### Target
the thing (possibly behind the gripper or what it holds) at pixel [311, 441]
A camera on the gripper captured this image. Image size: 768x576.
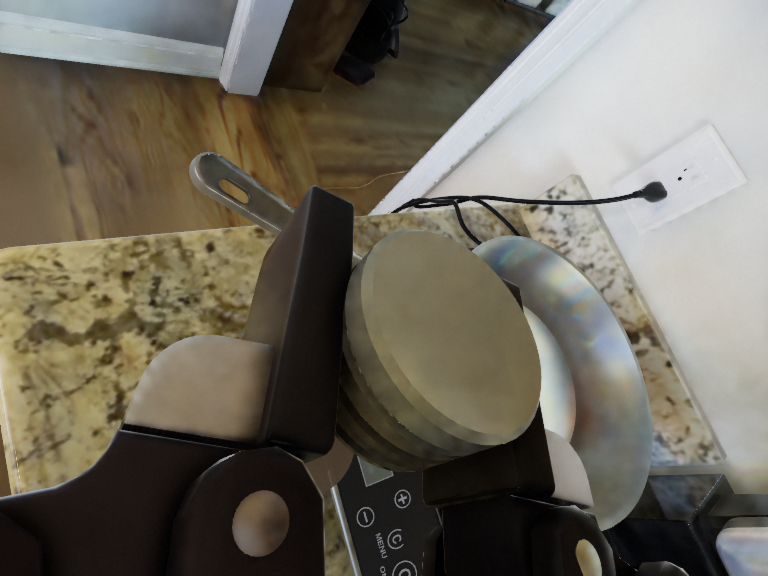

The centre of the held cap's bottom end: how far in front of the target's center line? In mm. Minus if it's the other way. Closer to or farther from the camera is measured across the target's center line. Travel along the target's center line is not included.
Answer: 4.1

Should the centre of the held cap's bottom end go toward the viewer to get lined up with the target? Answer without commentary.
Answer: No

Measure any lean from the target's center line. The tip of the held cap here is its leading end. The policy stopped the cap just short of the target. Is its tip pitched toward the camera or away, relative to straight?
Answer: Its tip is pitched toward the camera.

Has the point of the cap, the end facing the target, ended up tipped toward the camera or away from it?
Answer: Toward the camera
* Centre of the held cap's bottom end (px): (391, 367)
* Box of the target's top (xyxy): [261, 391, 355, 496]
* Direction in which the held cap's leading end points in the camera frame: [-0.56, 0.49, 0.67]
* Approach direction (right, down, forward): [-0.51, 0.37, 0.78]

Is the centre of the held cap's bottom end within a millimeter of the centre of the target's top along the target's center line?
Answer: No
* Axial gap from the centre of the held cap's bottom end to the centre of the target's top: 50.3 mm
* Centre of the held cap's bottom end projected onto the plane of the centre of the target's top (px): (288, 411)
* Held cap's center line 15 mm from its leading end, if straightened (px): (451, 342)
